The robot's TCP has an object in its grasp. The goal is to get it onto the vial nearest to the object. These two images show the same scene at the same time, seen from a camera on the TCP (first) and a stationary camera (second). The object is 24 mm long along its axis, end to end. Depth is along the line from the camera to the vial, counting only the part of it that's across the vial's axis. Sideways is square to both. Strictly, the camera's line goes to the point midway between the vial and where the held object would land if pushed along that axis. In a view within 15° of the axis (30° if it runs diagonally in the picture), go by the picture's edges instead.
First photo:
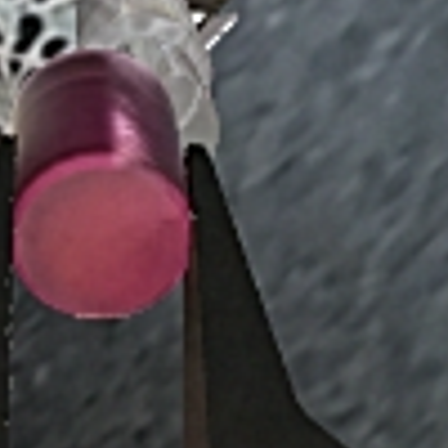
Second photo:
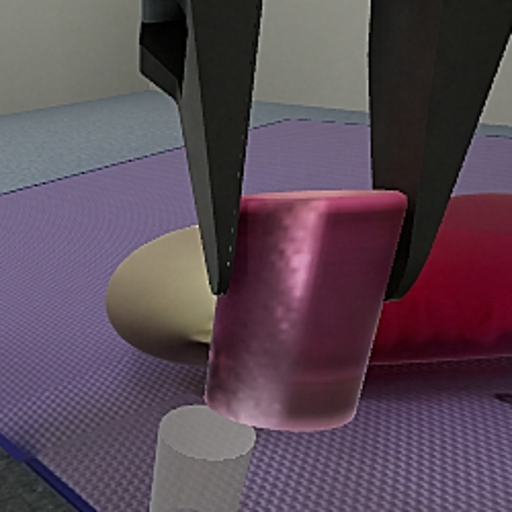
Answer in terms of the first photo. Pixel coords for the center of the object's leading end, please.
(93, 124)

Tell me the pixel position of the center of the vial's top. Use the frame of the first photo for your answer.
(159, 129)

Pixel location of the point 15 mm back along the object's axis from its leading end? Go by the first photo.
(98, 194)

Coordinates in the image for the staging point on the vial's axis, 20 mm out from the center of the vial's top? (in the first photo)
(173, 177)

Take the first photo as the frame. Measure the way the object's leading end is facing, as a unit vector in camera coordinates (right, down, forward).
[0.02, -0.39, 0.92]

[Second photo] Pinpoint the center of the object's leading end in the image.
(275, 403)

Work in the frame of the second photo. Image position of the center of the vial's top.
(206, 430)

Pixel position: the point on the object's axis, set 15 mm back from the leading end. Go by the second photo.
(299, 278)

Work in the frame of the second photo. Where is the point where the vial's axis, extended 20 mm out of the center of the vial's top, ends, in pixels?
(232, 289)

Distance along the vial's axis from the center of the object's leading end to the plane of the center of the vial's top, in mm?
6.2 mm

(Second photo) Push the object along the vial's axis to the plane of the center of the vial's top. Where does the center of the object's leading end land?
(265, 443)

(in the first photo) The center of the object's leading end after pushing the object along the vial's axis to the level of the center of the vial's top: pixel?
(91, 110)

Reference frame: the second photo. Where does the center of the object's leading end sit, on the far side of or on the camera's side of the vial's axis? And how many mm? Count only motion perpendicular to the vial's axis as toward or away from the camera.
0.4 mm to the camera's side

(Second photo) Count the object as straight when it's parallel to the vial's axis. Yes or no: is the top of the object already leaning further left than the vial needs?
yes

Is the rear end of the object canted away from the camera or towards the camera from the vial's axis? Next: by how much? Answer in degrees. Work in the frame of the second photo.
13° away

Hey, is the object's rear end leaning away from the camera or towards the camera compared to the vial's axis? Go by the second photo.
Away

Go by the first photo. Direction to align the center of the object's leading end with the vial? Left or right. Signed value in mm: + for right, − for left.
7.2

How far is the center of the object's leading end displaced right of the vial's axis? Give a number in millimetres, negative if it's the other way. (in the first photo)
-7.2
